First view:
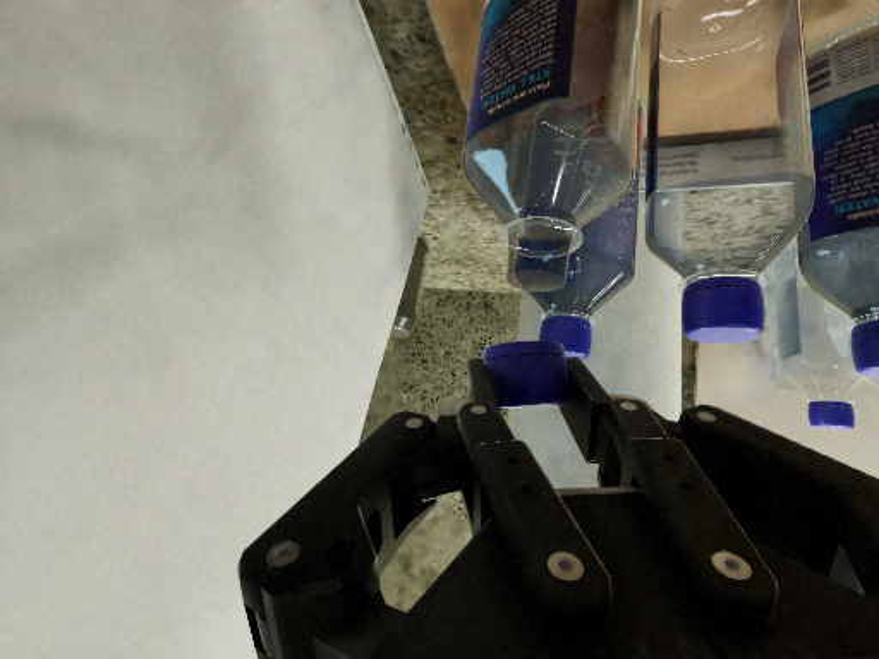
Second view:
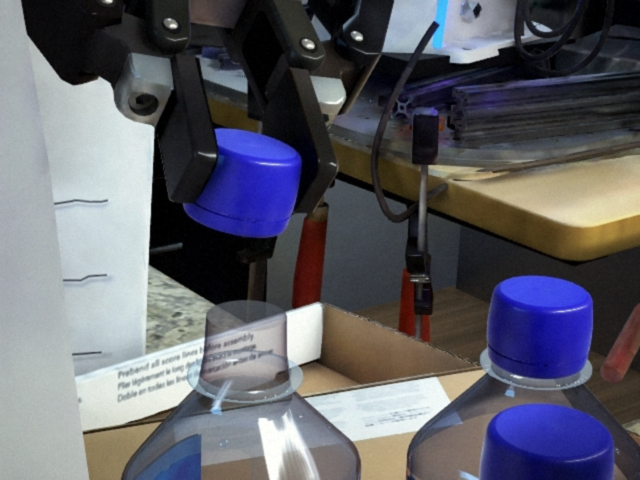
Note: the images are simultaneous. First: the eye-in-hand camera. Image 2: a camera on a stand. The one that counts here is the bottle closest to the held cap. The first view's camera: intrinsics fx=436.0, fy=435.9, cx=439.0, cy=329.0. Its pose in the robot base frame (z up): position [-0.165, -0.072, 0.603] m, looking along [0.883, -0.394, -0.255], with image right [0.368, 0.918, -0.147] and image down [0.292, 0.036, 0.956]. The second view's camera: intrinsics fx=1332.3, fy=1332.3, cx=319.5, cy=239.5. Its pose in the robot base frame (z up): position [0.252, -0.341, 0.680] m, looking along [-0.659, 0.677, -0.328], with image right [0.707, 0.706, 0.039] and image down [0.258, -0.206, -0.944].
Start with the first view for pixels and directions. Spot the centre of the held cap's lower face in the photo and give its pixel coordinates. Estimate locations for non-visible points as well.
(522, 347)

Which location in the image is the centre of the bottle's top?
(535, 281)

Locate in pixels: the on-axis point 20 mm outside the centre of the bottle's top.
(531, 330)

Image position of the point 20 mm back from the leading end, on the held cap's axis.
(526, 401)

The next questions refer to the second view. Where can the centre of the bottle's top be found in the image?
(246, 315)

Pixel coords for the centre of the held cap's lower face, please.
(234, 218)

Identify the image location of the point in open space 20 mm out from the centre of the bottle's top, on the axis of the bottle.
(248, 248)

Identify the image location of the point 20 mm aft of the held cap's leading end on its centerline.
(250, 150)

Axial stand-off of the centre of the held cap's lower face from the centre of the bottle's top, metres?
0.0280 m

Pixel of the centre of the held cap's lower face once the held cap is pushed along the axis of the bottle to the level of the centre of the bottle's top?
(232, 312)

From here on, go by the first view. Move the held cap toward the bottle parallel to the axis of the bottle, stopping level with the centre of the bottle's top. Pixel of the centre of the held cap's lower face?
(529, 277)

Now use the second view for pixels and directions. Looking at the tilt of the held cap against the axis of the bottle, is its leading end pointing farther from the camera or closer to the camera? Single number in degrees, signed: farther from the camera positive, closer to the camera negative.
0

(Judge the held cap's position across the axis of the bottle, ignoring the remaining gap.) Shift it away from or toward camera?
Toward

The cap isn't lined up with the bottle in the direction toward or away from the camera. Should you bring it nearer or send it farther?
Nearer

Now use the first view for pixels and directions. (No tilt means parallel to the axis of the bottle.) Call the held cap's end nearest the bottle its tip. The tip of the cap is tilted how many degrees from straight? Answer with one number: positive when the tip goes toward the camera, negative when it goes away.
+6°

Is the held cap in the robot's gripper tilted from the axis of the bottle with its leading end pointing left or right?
Left
